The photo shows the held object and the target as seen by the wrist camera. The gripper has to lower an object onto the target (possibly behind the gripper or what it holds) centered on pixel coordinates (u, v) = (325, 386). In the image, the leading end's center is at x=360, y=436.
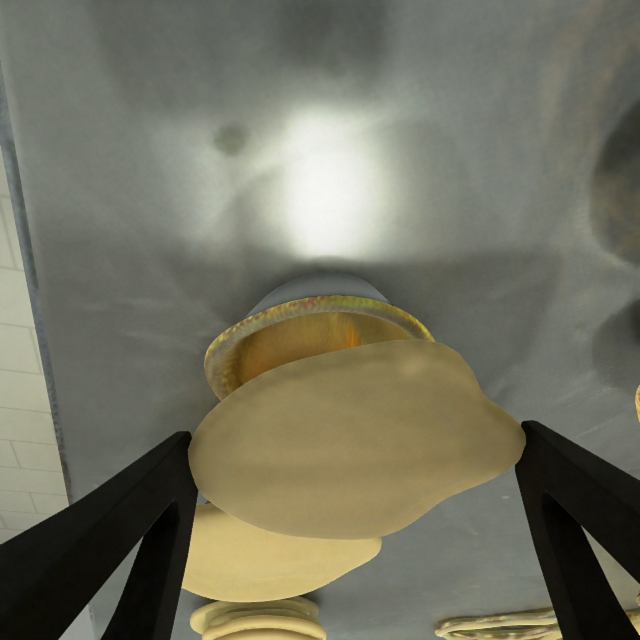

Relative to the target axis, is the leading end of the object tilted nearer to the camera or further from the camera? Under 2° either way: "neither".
neither
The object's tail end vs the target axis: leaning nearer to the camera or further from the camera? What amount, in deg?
1.2° nearer
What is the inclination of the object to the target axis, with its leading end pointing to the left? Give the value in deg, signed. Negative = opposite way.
-1.1
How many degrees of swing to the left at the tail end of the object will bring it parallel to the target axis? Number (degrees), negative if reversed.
-1.1
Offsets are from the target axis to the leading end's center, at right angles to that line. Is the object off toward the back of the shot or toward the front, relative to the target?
Toward the back
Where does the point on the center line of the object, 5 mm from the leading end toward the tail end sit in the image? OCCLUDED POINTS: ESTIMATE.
x=361, y=456
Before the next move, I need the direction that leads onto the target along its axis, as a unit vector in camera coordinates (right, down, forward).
[-0.02, -0.73, 0.68]
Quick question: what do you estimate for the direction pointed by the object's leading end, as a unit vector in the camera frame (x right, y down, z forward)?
[0.00, -0.72, 0.70]
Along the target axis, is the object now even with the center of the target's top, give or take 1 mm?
No
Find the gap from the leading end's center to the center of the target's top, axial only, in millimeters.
10
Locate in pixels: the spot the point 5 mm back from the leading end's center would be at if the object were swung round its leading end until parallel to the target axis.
x=362, y=457
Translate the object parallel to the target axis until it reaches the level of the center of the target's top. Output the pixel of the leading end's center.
x=357, y=396
